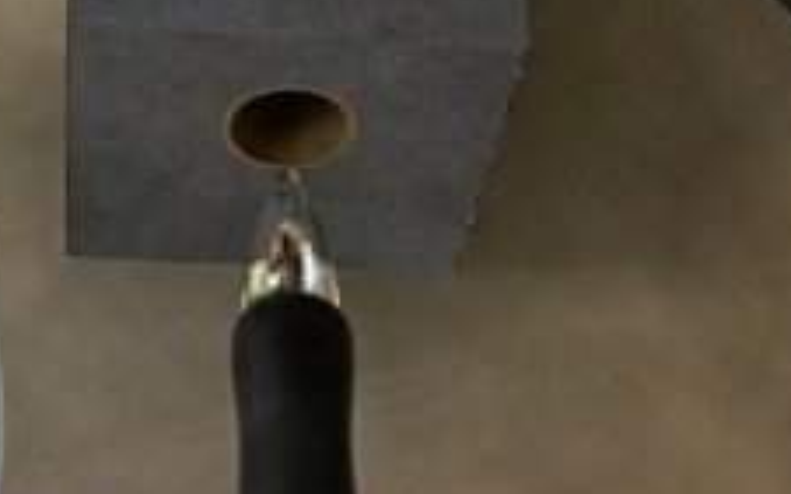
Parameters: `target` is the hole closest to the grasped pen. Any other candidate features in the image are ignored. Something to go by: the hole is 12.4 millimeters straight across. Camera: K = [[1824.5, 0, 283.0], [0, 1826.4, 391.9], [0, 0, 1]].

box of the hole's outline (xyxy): [229, 90, 349, 165]
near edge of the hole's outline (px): [288, 90]
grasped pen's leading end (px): [286, 176]
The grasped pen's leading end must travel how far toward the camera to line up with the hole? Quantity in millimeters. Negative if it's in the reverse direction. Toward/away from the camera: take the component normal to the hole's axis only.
-3
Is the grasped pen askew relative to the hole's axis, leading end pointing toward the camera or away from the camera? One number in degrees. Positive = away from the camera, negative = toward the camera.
+4
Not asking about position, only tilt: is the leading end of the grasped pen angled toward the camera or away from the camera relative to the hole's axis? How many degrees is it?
away, 4°
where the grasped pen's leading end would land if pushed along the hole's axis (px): [285, 112]
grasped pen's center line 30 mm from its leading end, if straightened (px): [292, 439]
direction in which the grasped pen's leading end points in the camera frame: [-0.02, -0.83, 0.55]
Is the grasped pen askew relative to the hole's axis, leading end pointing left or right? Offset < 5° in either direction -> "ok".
ok
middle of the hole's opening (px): [289, 129]
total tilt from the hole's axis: 4°
